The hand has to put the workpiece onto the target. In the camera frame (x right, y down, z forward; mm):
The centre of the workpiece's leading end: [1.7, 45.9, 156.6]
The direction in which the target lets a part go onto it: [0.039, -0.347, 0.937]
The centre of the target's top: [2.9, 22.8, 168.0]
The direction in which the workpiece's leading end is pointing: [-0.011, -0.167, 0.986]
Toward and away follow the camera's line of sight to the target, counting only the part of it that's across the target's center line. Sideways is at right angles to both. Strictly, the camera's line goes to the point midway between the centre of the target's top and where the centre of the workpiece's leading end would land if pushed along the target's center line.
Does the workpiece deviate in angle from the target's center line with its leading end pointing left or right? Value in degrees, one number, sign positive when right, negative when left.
-2.5

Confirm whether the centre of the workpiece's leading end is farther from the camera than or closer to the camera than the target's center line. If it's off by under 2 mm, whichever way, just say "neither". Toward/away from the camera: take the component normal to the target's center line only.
farther

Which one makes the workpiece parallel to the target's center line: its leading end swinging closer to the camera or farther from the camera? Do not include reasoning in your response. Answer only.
closer
